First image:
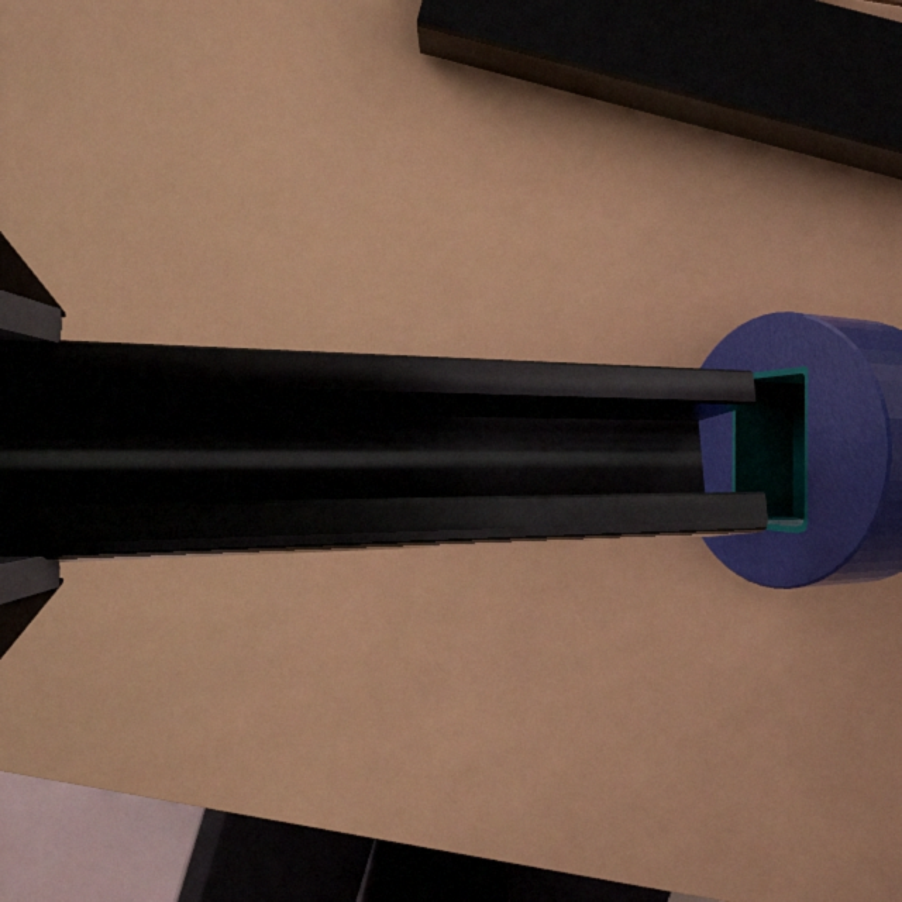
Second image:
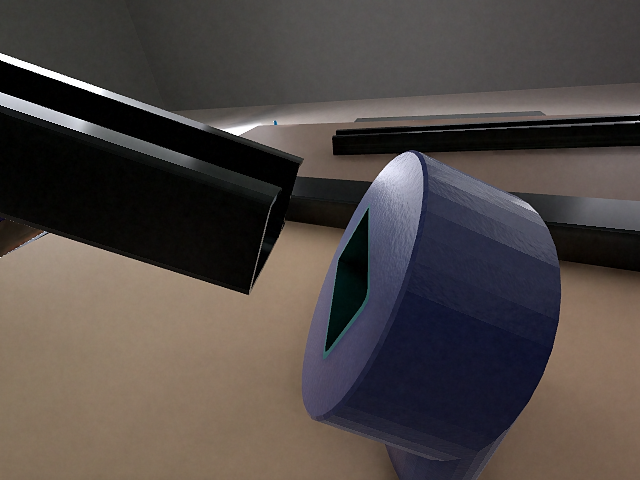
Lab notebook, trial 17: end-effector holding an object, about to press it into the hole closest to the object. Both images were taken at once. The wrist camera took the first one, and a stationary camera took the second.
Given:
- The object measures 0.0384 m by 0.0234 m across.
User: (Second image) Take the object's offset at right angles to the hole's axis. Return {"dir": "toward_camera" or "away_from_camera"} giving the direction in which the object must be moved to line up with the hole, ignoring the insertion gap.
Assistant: {"dir": "away_from_camera"}
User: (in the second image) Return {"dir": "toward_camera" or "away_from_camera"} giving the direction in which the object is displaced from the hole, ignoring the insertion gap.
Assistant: {"dir": "toward_camera"}
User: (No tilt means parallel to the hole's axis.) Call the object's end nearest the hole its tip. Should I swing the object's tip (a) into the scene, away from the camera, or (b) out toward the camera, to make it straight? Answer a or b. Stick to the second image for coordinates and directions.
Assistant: a
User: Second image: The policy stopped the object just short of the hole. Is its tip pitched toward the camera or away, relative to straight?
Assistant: Its tip is pitched toward the camera.
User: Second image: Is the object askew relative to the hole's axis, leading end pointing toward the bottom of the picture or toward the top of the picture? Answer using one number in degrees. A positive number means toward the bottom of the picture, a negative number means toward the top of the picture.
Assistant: -4
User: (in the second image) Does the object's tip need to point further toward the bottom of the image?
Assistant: Yes
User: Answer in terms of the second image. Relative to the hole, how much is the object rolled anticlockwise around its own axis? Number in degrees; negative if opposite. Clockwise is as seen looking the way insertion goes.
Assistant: +8
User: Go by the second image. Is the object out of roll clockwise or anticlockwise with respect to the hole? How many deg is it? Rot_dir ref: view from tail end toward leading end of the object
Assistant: anticlockwise, 8 degrees
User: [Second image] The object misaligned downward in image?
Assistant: No
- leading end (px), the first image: (728, 456)
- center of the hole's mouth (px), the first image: (768, 450)
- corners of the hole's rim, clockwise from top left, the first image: (735, 380), (804, 373), (804, 527), (734, 520)
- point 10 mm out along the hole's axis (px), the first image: (740, 449)
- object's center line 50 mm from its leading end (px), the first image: (548, 456)
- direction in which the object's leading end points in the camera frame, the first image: [0.93, 0.00, 0.36]
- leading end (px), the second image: (280, 217)
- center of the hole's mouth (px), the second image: (348, 273)
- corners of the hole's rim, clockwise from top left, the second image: (368, 206), (367, 297), (323, 355), (338, 259)
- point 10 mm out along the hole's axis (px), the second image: (317, 260)
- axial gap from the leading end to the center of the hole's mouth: 24 mm
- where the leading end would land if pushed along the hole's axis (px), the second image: (364, 252)
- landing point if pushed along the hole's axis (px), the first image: (798, 457)
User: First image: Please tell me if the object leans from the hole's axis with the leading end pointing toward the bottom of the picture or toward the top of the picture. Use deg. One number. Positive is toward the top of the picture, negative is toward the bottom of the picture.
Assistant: 0
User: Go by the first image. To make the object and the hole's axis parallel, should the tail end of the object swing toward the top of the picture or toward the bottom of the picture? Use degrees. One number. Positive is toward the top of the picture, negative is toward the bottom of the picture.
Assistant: 0
